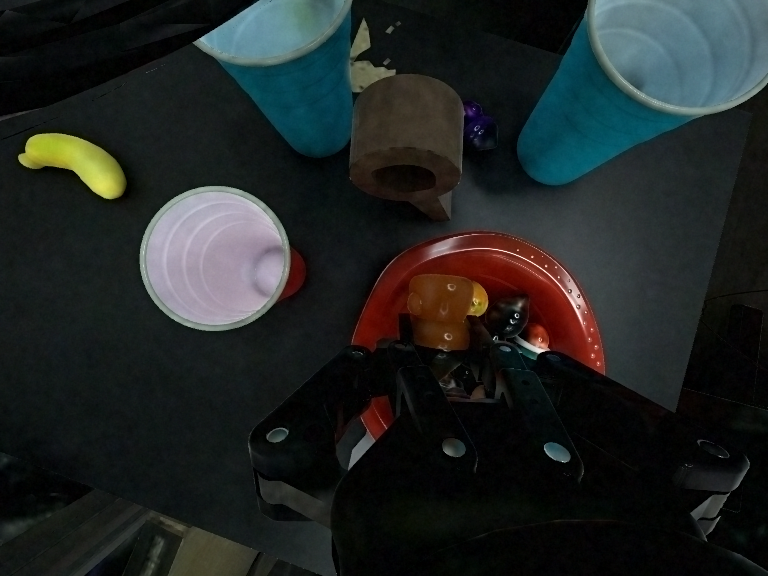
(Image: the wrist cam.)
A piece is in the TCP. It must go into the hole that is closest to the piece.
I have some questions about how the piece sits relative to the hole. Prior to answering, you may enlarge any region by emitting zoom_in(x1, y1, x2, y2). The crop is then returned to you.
zoom_in(230, 70, 580, 420)
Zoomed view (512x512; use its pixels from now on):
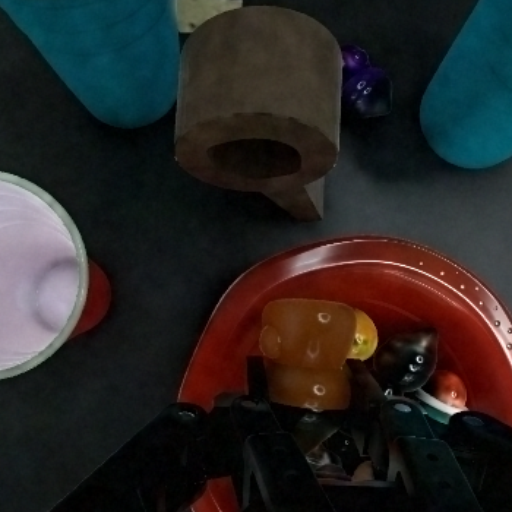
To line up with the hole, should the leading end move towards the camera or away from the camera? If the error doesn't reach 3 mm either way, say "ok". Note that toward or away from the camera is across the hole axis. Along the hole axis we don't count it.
ok
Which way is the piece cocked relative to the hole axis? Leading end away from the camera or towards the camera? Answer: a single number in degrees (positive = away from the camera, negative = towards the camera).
-2.4
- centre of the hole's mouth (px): [254, 160]
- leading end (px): [308, 300]
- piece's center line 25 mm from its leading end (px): [304, 363]
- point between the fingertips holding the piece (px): [300, 378]
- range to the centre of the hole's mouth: 18.3 cm
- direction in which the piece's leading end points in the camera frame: [0.06, -1.00, 0.03]
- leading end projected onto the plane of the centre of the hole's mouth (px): [314, 159]
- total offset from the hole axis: 25 mm
